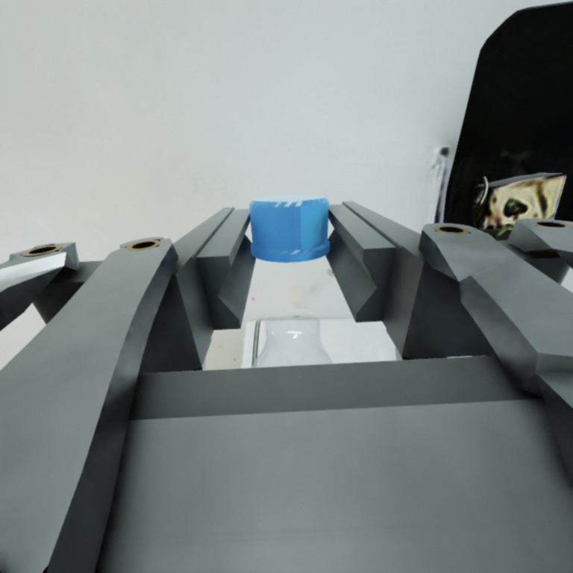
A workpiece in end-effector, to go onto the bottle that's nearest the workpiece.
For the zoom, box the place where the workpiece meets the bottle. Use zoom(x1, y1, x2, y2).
zoom(150, 150, 380, 380)
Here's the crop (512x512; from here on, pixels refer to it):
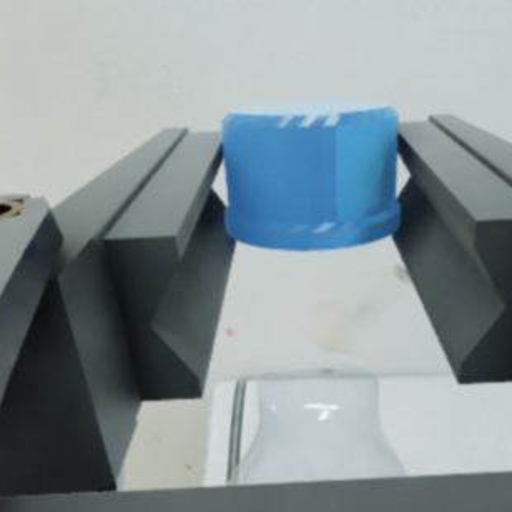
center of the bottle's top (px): (317, 381)
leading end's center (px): (312, 223)
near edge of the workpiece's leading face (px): (313, 251)
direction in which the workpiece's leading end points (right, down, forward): [0.04, 0.91, 0.41]
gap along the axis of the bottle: 34 mm
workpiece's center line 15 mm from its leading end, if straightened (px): (310, 141)
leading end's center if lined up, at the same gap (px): (312, 226)
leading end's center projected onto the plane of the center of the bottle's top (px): (317, 375)
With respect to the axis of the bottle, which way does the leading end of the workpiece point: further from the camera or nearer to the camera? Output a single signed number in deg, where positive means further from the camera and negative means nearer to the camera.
0
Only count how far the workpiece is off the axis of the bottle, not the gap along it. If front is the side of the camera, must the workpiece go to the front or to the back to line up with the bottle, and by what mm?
To the front, 2 mm.
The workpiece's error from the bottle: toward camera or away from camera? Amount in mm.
Away from camera, 2 mm.
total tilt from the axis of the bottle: 0°
